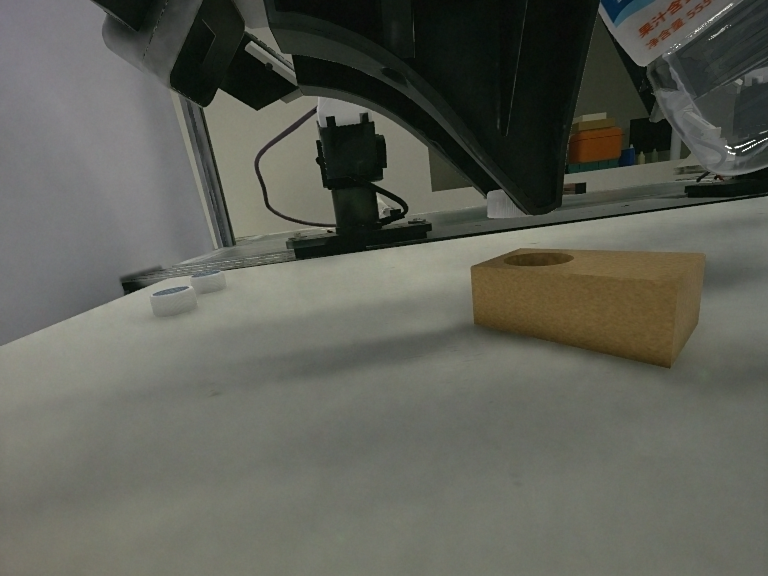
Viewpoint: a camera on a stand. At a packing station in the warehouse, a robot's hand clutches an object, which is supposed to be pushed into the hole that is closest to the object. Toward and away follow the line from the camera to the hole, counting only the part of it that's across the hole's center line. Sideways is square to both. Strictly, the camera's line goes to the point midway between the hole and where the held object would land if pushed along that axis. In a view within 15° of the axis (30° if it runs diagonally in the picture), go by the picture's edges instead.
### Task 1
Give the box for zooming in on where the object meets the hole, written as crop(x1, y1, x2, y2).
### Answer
crop(460, 160, 610, 310)
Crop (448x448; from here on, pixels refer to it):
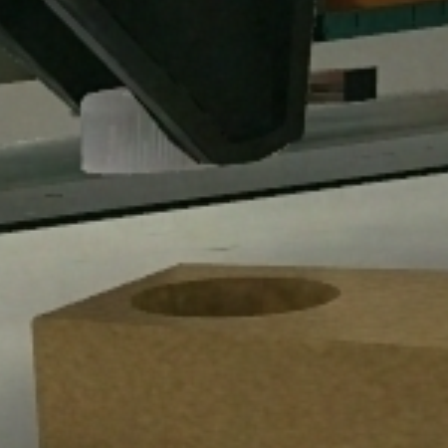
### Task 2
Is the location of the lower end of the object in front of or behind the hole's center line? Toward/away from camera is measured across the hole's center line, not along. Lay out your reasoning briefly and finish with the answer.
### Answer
Bottom at [178, 160], hole at [230, 295]
Gap along the axis ≈ 20.1 mm
Pushed straight in, it lands at [181, 288]
Its miss has a component of 9.6 px away from the viewer
Scale that way ≈ 1.32 px/mm
Offset = 9.6 / 1.32 = 7.3 mm
Final answer: Behind
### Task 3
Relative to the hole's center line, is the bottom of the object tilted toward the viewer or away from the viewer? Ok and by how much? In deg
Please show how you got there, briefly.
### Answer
If it were straight, the object would be seen about 85° from end-on
It's seen about 84° from end-on
Its upper end leans 85 - 84 = 1° toward the viewer, so its bottom points away from the viewer
Final answer: Away, 1°
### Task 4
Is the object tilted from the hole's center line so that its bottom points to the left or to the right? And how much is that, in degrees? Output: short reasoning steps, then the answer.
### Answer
Bottom at [178, 160]
10 mm back along its center line: [176, 93]
If it were straight, that would be at [176, 93]
The difference has a component of 0.4 px to the right
At about 7.16 px/mm, that's 0.4 / 7.16 = 0.1 mm
Its upper end leans asin(0.1 / 10) = 1° that way, so its bottom points to the left
Final answer: Left, 1°
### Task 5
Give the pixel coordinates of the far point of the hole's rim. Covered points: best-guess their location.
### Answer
[228, 277]
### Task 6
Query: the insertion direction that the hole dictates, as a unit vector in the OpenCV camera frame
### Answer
[0.13, 0.96, 0.25]
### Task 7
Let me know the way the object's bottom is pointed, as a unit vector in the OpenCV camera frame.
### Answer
[0.13, 0.95, 0.27]
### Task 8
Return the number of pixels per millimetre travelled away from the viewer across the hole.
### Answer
1.4
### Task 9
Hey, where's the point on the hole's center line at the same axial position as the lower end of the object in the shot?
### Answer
[228, 159]
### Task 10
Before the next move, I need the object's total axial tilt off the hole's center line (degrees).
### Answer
1°
